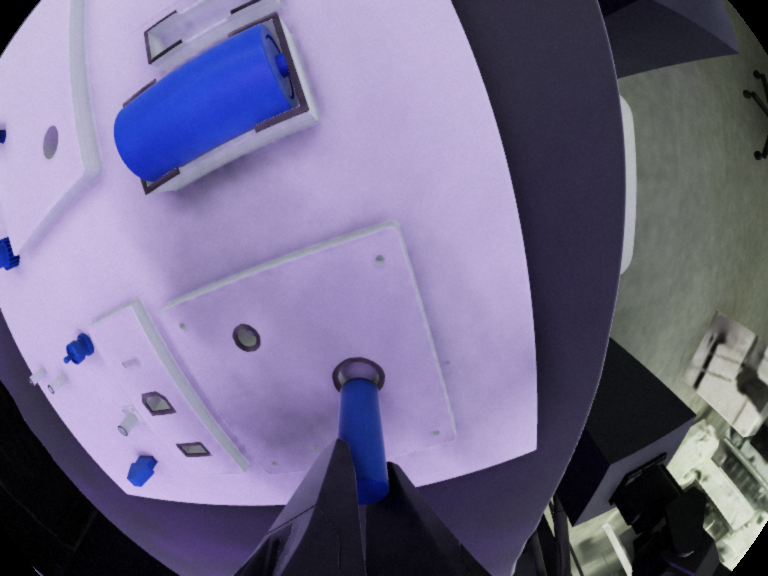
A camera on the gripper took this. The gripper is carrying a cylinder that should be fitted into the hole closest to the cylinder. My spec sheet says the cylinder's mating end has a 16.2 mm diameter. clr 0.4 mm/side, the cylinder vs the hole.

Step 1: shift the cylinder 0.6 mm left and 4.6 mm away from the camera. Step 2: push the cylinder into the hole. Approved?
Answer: Not yet. That move goes the wrong way. Tilt the cylinder's back end 2° left, pivoting on its leading end. Move the cylinder 0.6 mm left and 4.6 mm toward the camera. Then guide it straight in.
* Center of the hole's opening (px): [358, 378]
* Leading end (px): [359, 392]
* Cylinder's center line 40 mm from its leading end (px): [361, 467]
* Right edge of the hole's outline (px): [379, 380]
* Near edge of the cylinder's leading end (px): [360, 376]
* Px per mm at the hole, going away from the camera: 1.9
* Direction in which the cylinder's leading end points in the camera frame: [-0.08, -0.33, 0.94]
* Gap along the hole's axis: 3.1 mm
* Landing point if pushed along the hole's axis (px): [359, 387]
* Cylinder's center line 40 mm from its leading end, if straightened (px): [356, 469]
